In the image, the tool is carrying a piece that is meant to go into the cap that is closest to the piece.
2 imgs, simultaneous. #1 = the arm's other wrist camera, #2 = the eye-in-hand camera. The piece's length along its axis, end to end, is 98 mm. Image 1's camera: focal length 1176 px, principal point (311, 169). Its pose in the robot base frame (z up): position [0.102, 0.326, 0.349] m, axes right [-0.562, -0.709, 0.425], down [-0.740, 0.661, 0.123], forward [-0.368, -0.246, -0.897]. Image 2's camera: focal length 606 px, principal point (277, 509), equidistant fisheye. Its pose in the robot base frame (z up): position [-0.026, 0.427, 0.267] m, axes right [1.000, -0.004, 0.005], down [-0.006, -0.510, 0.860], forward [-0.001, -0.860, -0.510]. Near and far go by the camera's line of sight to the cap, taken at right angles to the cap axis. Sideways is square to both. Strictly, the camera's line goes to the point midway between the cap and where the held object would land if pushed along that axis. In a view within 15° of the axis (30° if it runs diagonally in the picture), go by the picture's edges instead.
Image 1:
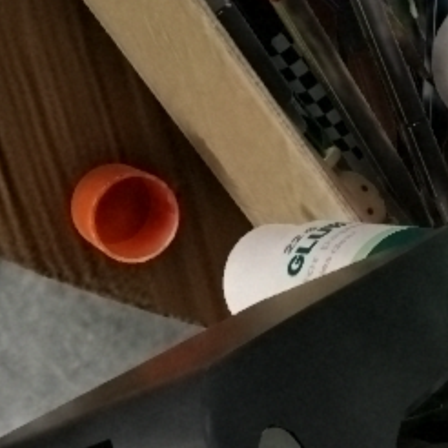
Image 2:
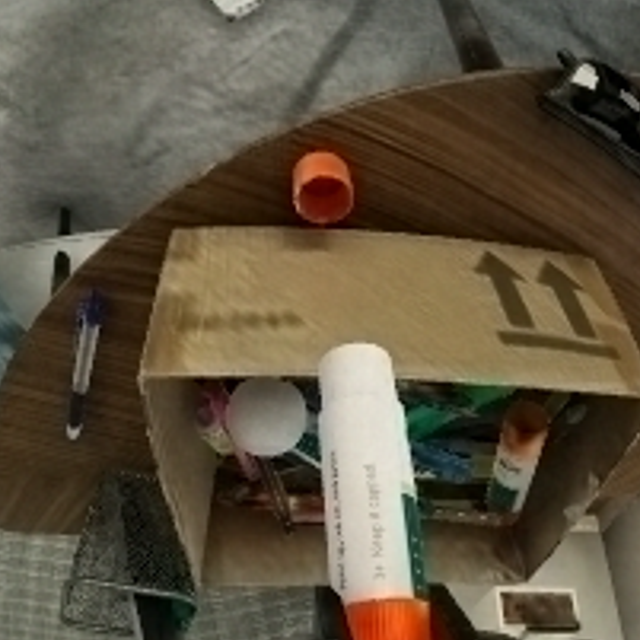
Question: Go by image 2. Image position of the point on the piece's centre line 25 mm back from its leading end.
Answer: (363, 432)

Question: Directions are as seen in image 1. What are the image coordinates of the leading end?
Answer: (274, 280)

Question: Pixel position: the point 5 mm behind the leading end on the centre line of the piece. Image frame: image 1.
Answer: (285, 282)

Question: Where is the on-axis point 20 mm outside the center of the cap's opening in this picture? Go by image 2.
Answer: (327, 223)

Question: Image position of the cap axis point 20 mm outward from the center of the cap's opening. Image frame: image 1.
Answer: (157, 229)

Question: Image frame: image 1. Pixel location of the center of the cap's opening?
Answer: (135, 217)

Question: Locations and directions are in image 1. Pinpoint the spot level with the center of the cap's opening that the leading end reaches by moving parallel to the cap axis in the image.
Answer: (130, 205)

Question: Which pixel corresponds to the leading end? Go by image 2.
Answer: (354, 365)

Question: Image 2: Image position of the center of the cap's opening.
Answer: (324, 199)

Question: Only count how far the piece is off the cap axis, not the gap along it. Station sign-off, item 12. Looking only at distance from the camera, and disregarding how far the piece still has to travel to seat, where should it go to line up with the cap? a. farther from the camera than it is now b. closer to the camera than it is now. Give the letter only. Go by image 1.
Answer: a

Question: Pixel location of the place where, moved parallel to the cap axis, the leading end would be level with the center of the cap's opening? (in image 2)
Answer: (332, 202)

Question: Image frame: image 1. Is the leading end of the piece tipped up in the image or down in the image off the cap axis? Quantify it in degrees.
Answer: 8° down

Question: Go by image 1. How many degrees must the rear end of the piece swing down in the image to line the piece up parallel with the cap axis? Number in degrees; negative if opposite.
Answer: 8

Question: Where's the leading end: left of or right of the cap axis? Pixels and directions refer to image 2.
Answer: right

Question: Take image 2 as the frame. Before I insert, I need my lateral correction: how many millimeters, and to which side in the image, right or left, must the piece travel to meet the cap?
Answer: 3.7 mm, left
